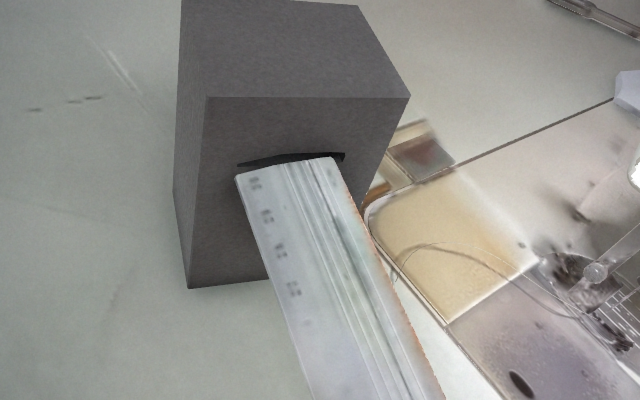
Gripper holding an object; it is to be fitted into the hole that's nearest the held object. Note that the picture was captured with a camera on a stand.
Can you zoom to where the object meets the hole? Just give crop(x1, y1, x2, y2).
crop(170, 100, 470, 400)
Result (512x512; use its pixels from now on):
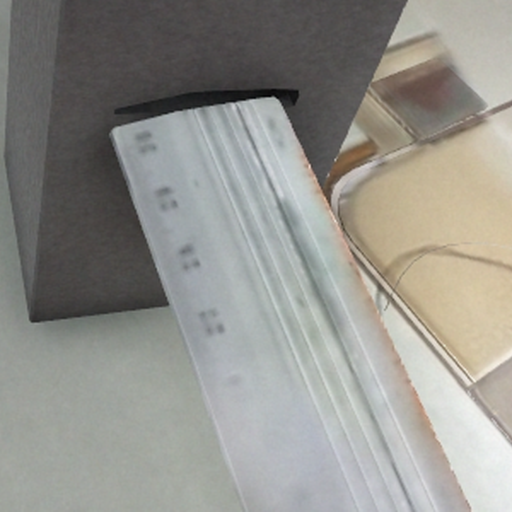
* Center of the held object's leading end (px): (196, 111)
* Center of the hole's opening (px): (210, 100)
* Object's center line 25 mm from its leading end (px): (253, 246)
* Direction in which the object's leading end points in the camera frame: [-0.36, -0.82, 0.44]
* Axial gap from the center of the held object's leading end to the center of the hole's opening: 3.5 mm
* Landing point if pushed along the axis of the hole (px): (191, 95)
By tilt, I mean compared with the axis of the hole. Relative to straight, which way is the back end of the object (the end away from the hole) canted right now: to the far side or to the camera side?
Far side
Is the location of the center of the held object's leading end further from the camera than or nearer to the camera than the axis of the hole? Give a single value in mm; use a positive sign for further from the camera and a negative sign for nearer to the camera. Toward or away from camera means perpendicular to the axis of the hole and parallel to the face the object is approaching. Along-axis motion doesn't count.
-2.8
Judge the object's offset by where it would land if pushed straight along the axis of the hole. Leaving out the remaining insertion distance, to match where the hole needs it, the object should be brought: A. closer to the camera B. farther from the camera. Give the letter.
B
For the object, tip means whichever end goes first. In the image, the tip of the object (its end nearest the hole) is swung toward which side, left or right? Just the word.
left
